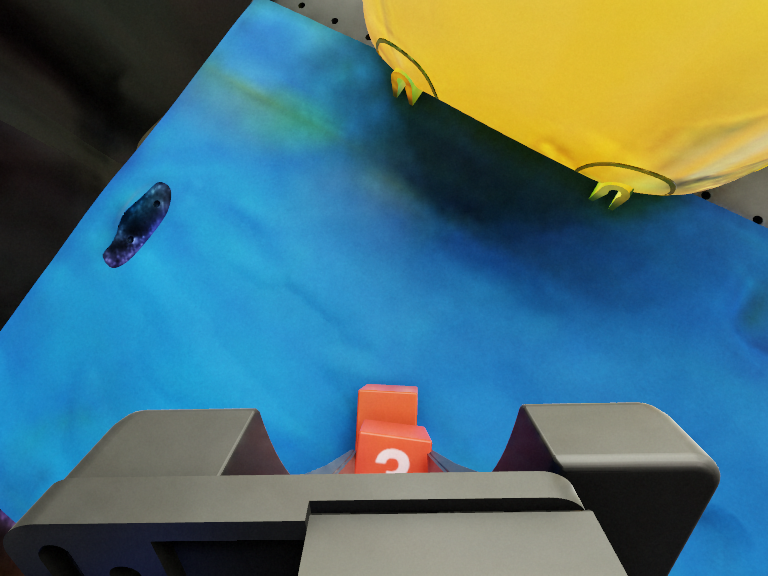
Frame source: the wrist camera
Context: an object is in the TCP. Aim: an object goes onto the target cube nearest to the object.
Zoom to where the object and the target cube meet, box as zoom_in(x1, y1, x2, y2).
zoom_in(300, 366, 510, 576)
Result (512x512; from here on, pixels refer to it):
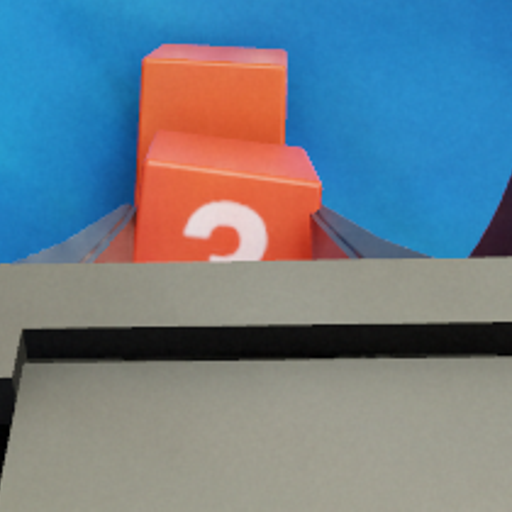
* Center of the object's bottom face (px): (221, 217)
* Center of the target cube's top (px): (210, 138)
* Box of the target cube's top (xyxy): [132, 56, 287, 223]
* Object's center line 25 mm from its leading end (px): (222, 259)
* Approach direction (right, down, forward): [0.09, 0.17, 0.98]
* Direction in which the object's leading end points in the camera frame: [0.02, 0.20, 0.98]
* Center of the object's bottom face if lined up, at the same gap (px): (209, 140)
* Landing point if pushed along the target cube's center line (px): (222, 214)
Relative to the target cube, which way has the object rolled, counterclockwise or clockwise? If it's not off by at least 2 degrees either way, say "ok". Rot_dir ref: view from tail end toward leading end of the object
Clockwise
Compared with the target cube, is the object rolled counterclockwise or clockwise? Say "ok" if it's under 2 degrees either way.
Clockwise
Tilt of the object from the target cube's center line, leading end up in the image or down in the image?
Down
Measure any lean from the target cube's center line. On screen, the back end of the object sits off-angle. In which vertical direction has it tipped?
Up
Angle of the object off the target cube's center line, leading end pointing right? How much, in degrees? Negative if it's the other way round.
-4
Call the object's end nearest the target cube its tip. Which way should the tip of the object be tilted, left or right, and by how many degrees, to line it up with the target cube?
Right, 4 degrees
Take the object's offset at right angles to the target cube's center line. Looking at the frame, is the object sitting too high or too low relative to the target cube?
Too low
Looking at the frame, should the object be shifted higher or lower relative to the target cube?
Higher
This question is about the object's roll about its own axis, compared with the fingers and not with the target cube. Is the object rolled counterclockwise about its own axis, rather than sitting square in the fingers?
No
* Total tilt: 5 degrees
